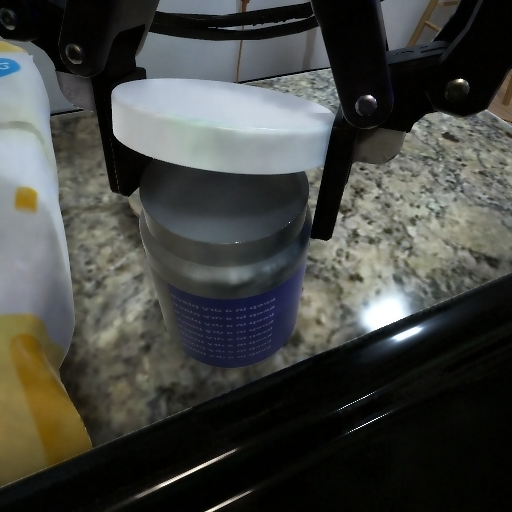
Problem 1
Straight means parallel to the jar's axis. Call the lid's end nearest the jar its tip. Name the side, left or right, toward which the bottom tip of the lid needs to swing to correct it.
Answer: right

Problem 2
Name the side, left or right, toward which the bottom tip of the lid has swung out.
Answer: left

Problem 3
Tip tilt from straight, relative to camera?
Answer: 18° toward the camera.
